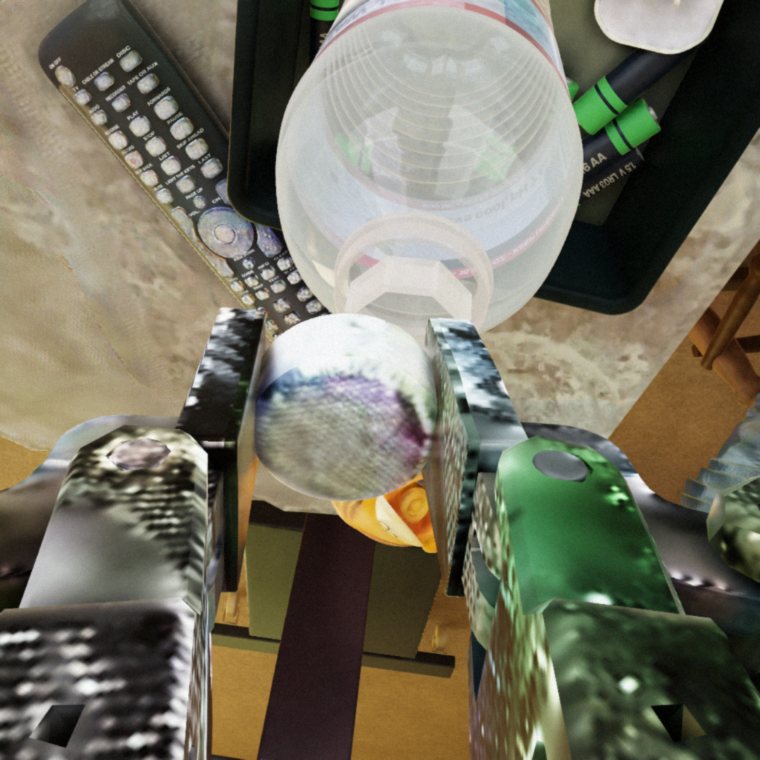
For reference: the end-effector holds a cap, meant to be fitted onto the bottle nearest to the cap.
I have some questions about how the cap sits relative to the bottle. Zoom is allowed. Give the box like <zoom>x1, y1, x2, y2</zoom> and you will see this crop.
<zoom>210, 170, 610, 570</zoom>
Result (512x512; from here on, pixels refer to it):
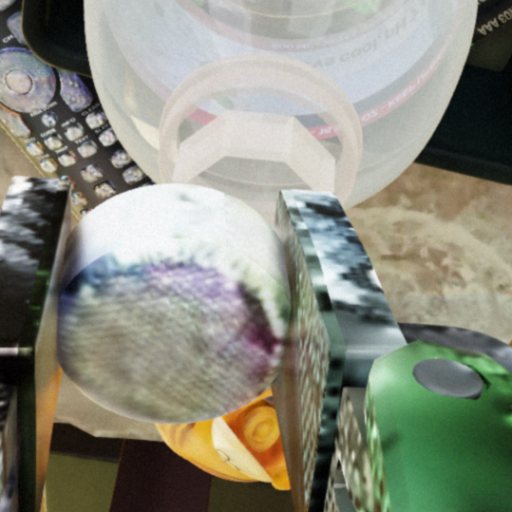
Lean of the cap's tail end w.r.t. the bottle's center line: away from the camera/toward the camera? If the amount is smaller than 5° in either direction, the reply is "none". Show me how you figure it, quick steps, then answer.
Leading end at x=174, y=282
10 mm back along its center line: x=173, y=339
If it were straight, that would be at x=160, y=348
The difference has a component of 9.7 px toward the camera
At about 6.06 px/mm, that's 9.7 / 6.06 = 1.6 mm
Its tail end leans asin(1.6 / 10) = 9° that way, so its leading end points away from the camera
=> Toward
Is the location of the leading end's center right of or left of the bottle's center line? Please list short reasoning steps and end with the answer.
Leading end at x=174, y=282, bottle at x=250, y=214
Gap along the axis ≈ 13.7 mm
Pushed straight on, it lands at x=190, y=206
Its miss has a component of 60.6 px left
Scale that way ≈ 7.92 px/mm
Offset = 60.6 / 7.92 = 7.7 mm
=> Left
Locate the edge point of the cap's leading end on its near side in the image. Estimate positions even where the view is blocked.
x=185, y=182
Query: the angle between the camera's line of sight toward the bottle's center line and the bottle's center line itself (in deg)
41°
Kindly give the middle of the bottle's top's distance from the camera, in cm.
11.2 cm
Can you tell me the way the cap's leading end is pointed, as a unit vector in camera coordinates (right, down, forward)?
[-0.04, -0.59, 0.81]
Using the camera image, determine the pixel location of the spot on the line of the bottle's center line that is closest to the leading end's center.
x=240, y=291
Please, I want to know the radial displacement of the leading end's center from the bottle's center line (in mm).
7.7 mm
